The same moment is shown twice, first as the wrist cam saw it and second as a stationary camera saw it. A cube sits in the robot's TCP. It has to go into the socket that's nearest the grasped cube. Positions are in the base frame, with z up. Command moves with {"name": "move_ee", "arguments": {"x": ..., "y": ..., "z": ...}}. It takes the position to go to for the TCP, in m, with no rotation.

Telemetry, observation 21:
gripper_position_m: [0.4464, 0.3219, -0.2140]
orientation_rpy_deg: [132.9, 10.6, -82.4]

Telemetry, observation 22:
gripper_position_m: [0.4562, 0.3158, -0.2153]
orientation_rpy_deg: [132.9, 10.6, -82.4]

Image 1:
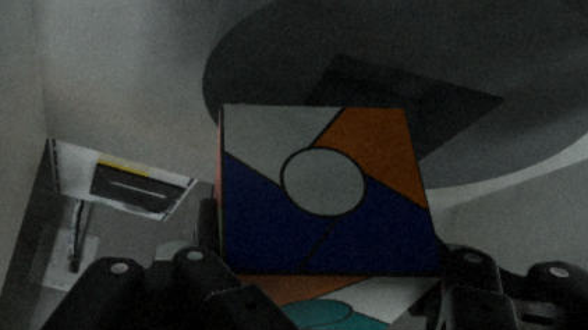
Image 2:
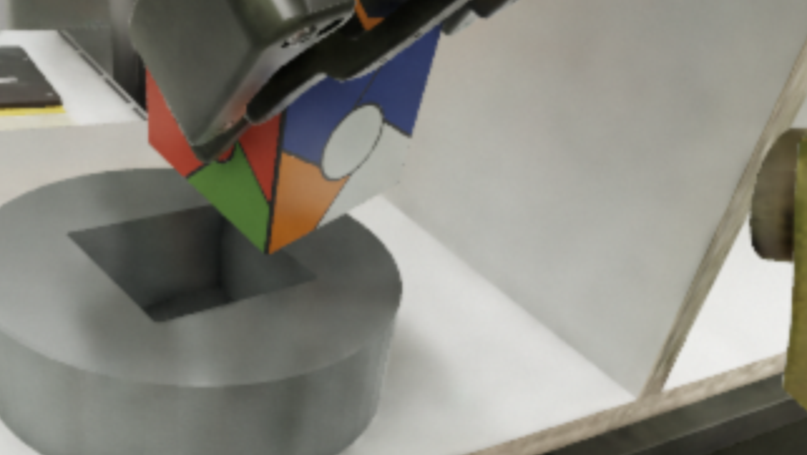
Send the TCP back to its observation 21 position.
{"name": "move_ee", "arguments": {"x": 0.4464, "y": 0.3219, "z": -0.2140}}
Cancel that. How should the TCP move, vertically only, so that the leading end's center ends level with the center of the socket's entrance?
{"name": "move_ee", "arguments": {"x": 0.4562, "y": 0.3158, "z": -0.2411}}
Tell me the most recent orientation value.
[132.9, 10.6, -82.4]
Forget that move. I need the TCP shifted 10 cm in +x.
{"name": "move_ee", "arguments": {"x": 0.5562, "y": 0.3158, "z": -0.2153}}
